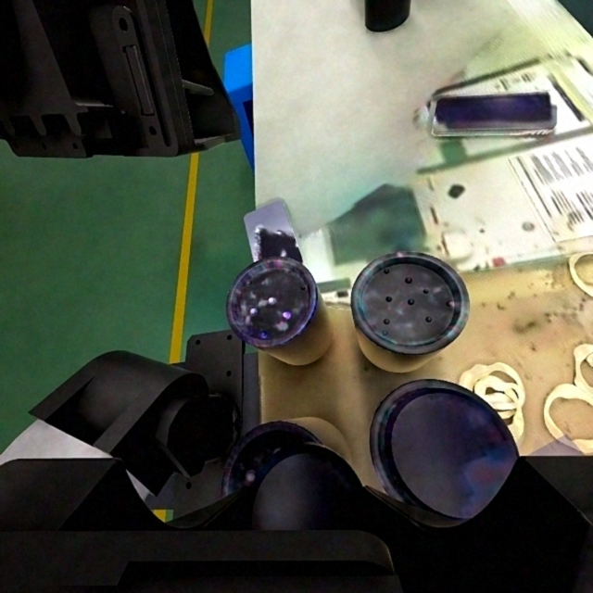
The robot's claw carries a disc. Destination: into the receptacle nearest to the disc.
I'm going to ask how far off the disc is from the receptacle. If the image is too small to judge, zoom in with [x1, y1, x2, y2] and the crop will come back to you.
[120, 283, 430, 593]
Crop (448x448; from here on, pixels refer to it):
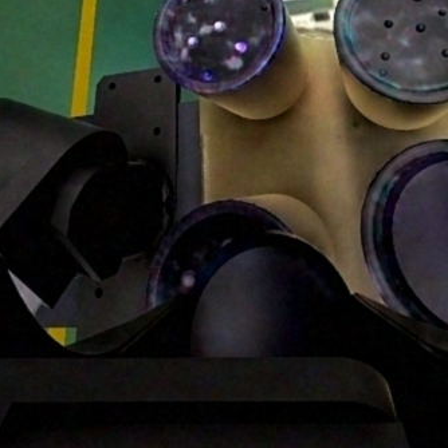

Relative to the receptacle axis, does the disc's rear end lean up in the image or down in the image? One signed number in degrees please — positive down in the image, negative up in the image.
-1

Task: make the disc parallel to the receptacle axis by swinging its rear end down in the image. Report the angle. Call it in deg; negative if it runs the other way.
1

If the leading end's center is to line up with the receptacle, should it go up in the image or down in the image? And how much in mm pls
up, 2.9 mm

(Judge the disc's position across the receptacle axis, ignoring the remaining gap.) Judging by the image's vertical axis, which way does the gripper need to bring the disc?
Up

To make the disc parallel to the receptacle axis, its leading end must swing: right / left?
right

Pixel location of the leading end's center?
[269, 321]

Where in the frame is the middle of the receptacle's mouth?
[227, 301]

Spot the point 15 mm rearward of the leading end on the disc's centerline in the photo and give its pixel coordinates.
[271, 335]

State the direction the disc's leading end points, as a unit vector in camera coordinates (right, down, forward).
[0.00, 0.40, 0.92]

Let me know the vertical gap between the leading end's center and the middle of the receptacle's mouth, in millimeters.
9.0 mm

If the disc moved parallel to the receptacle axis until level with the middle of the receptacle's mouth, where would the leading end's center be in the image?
[274, 313]
